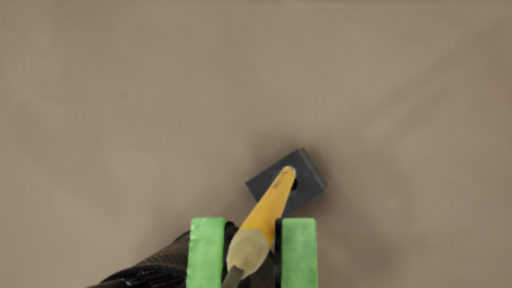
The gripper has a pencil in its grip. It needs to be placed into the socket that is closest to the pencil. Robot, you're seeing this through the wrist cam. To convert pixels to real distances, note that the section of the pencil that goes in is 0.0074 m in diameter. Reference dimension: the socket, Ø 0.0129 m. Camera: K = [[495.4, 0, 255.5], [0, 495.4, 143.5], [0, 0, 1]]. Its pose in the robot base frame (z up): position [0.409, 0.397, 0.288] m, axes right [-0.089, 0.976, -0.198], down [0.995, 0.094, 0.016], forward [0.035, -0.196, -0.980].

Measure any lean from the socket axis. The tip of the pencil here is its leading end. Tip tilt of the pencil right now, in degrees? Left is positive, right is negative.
+5°
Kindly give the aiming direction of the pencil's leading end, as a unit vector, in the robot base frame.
[-0.01, -0.09, -1.00]
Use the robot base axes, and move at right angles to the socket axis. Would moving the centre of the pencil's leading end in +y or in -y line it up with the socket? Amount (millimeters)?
-y, 2 mm
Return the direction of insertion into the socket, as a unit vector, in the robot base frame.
[0.00, 0.00, -1.00]
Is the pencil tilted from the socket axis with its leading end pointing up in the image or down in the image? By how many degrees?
up, 1°
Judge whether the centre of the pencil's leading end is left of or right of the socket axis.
right
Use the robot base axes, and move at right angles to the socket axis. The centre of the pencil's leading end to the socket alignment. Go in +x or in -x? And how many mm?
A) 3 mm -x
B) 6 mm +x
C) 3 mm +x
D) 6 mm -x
B
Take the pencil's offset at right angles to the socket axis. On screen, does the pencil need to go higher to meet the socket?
No
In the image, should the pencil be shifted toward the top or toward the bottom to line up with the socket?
Toward the bottom
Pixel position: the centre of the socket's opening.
(285, 183)
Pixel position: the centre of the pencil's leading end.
(289, 172)
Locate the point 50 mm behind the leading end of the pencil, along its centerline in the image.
(283, 183)
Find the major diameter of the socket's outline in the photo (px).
25 px
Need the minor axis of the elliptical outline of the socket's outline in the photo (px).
24 px
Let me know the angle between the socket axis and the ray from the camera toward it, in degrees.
10°
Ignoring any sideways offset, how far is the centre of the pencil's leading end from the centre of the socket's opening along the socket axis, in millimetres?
Can't tell exactly from nearly end-on: roughly 0 to 21 mm. A side view would help.
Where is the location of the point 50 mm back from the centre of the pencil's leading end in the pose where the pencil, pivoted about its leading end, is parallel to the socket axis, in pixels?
(272, 181)
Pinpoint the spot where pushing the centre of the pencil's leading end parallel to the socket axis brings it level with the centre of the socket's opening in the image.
(290, 171)
